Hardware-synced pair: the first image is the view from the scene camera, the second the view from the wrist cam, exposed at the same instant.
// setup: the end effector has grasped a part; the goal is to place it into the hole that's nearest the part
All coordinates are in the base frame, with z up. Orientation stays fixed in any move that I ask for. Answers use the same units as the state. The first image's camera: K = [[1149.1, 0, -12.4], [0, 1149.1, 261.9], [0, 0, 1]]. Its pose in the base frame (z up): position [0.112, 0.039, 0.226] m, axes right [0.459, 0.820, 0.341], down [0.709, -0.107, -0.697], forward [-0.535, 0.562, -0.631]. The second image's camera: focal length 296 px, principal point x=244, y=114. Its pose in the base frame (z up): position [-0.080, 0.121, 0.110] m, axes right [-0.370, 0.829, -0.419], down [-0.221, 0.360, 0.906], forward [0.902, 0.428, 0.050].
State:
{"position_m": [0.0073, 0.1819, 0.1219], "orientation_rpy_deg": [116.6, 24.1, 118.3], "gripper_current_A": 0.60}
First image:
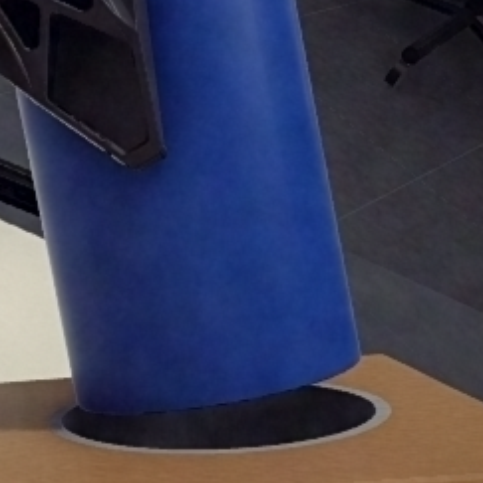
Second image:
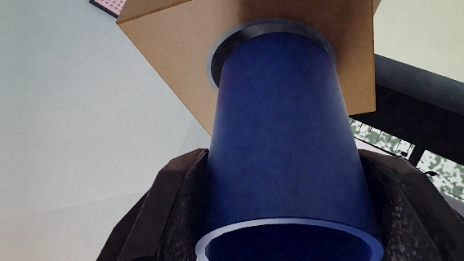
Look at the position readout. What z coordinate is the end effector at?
0.1219

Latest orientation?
[116.6, 24.1, 118.3]
